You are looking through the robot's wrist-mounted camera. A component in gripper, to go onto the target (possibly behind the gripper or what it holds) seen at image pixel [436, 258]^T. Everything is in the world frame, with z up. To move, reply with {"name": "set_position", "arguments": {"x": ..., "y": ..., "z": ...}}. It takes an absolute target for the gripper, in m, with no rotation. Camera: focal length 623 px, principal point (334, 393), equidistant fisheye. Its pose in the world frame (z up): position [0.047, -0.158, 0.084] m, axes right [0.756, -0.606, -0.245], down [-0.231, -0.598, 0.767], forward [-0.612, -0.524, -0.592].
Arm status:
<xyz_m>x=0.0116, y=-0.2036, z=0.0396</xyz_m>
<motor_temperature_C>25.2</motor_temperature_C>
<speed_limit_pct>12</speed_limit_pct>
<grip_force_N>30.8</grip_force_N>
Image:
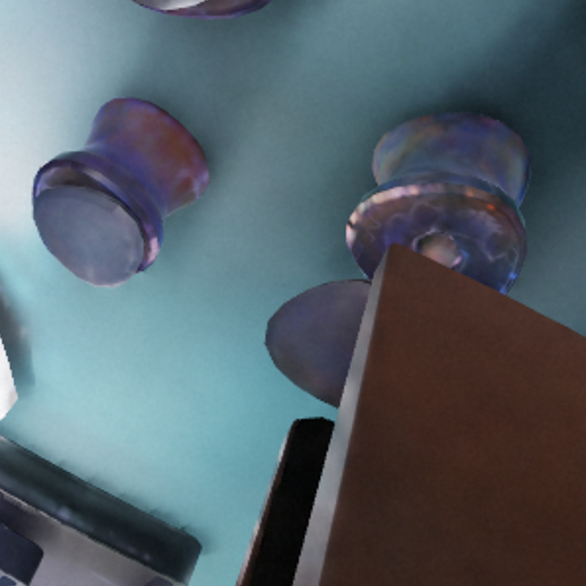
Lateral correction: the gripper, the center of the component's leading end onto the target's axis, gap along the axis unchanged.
{"name": "set_position", "arguments": {"x": 0.0206, "y": -0.2050, "z": 0.0396}}
